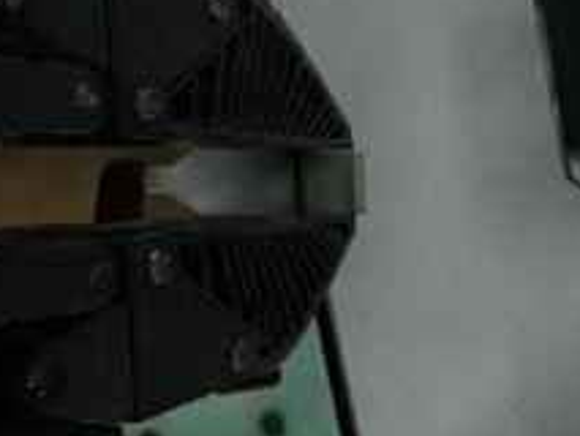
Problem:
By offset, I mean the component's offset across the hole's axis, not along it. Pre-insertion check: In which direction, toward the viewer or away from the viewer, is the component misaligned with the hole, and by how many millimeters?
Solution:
Away from the viewer, 2.8 mm
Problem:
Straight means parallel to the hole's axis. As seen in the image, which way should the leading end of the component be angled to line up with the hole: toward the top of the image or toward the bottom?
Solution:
top
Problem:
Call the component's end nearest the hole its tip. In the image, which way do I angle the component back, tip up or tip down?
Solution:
Tip up
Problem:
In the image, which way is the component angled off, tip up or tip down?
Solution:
Tip down
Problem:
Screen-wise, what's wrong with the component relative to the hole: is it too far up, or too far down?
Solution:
It's too far up on the screen.
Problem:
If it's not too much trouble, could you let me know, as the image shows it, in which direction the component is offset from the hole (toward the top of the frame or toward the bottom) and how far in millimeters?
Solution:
Toward the top of the frame, 7.4 mm
